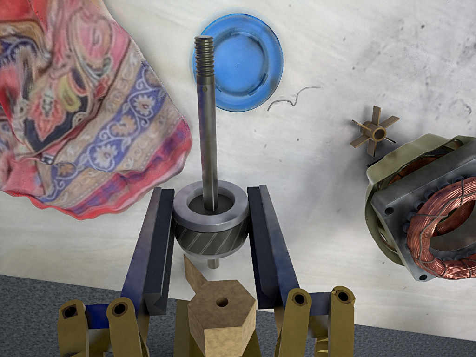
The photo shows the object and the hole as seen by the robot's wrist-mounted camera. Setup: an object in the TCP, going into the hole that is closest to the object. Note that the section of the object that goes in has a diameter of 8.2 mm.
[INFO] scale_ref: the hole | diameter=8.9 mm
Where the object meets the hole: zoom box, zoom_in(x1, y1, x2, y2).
zoom_in(150, 200, 270, 320)
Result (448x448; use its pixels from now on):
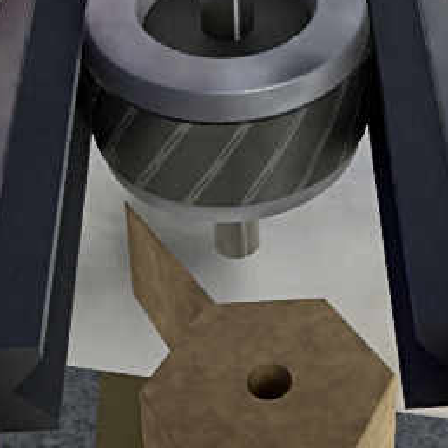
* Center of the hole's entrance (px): (269, 381)
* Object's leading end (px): (237, 243)
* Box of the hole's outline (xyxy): [246, 363, 292, 400]
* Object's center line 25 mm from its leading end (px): (232, 140)
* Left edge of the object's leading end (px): (214, 244)
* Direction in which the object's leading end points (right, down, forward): [-0.01, 0.84, 0.54]
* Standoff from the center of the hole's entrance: 34.7 mm
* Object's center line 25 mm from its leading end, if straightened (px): (232, 127)
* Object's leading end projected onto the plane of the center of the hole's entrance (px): (242, 384)
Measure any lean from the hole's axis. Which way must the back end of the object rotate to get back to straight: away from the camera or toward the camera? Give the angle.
Away from the camera, 7.5°
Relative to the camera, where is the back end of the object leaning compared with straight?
Toward the camera
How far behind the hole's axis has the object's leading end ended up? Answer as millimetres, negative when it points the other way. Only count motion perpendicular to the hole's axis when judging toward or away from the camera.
-0.3
